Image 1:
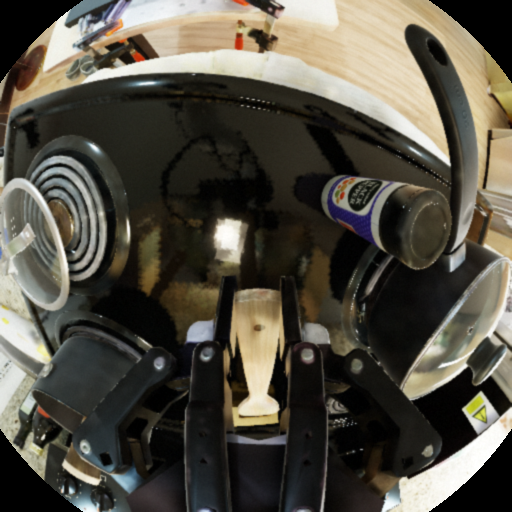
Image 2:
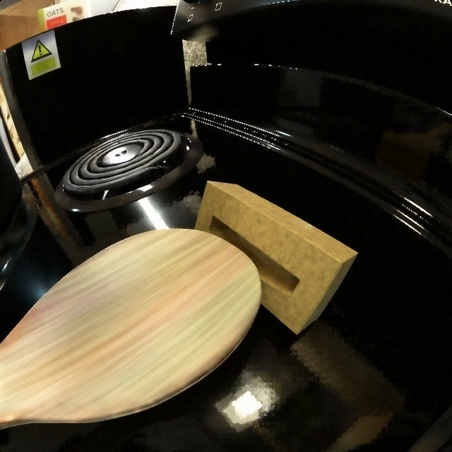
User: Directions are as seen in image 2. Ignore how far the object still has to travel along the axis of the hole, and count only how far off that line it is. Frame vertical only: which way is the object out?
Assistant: Toward the top

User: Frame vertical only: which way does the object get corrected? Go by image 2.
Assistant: Toward the bottom

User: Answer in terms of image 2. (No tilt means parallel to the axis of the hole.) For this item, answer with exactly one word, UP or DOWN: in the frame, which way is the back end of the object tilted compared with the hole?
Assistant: DOWN

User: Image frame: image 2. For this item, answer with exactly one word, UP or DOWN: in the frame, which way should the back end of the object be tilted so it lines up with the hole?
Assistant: UP

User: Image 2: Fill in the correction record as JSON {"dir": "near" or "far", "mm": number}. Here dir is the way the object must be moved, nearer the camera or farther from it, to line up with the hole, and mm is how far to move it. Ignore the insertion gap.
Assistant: {"dir": "near", "mm": 4.2}

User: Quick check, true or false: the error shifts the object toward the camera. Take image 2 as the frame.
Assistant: False

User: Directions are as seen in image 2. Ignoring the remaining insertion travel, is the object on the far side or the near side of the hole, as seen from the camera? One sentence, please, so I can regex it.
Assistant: It is on the far side.
